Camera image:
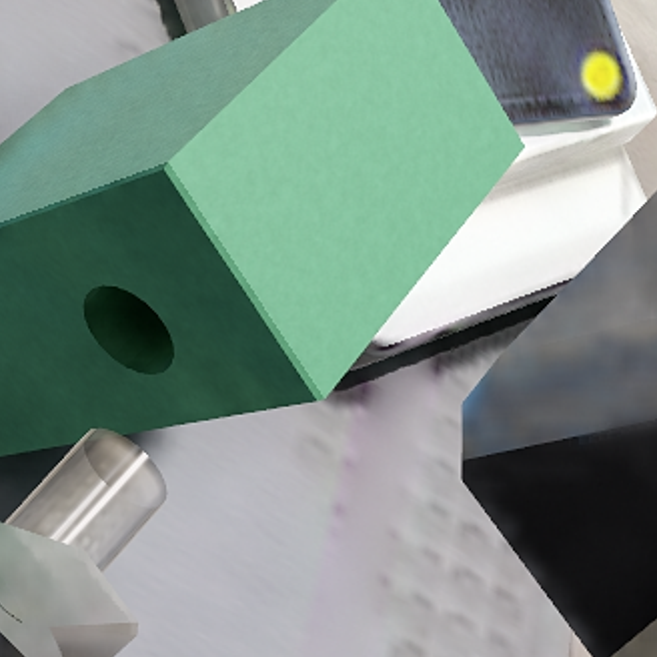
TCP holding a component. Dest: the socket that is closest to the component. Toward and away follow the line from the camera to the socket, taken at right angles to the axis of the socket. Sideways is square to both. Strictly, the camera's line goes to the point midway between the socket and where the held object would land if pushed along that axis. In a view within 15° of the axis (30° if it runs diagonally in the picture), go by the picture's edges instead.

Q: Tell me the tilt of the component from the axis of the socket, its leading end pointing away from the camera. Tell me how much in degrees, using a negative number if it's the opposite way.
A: -3

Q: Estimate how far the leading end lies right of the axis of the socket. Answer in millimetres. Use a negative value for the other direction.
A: 9.6
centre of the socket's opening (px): (128, 330)
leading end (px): (124, 468)
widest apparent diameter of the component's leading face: 104 px
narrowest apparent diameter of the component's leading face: 50 px
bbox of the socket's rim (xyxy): [83, 285, 173, 374]
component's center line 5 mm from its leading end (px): (95, 501)
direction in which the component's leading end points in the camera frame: [0.58, -0.57, 0.58]
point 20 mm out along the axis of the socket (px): (15, 448)
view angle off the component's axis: 62°
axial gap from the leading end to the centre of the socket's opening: 13.4 mm
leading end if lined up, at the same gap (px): (54, 407)
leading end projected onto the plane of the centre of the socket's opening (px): (195, 388)
